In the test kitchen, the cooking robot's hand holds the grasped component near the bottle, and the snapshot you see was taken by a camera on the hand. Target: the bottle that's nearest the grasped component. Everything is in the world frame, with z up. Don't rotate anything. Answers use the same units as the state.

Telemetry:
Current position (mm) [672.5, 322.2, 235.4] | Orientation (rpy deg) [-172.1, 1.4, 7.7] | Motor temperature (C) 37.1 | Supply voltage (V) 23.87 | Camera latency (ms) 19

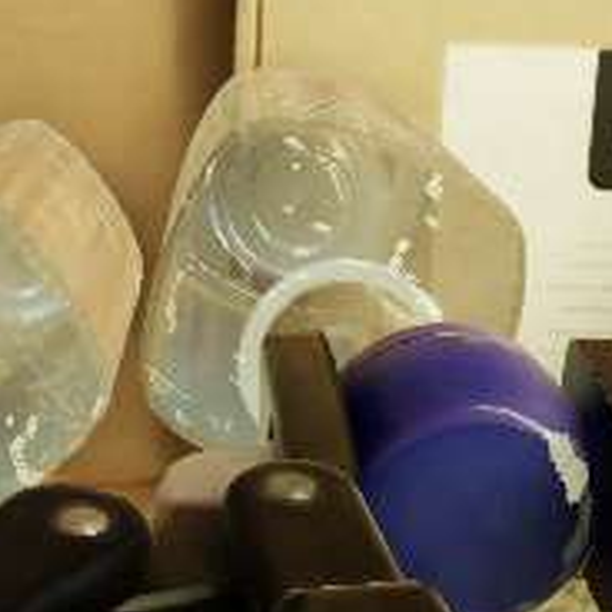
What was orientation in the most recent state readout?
[-172.1, 1.4, 7.7]
